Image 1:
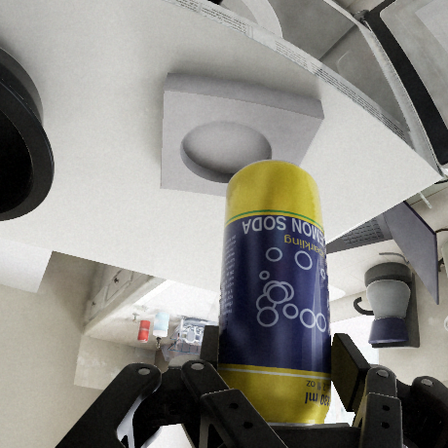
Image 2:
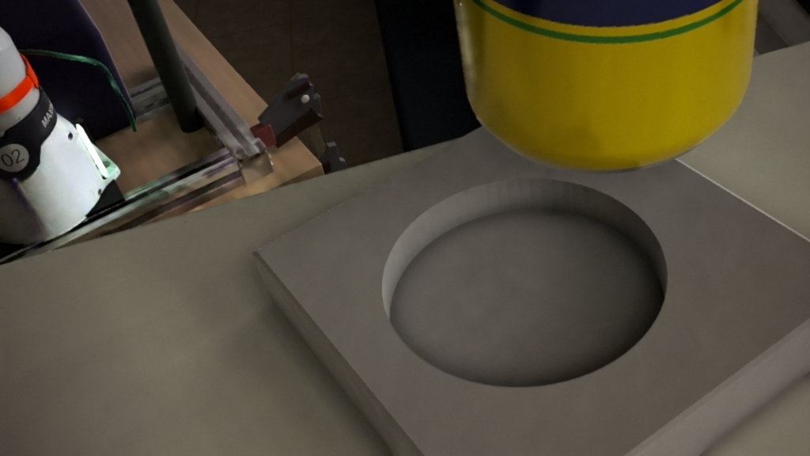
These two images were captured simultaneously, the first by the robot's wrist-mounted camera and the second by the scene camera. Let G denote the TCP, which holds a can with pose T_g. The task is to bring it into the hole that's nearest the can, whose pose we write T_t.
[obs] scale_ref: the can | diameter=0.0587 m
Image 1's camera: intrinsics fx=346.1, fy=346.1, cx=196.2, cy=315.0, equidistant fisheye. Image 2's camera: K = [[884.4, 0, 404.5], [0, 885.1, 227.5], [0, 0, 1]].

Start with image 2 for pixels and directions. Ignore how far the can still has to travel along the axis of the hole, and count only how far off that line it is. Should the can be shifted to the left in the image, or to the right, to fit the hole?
It should be shifted to the left.
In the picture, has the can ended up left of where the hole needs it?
No
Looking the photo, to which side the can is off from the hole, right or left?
Right
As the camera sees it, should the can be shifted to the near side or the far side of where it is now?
the near side
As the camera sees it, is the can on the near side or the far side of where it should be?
the far side
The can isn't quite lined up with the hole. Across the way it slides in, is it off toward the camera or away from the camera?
away
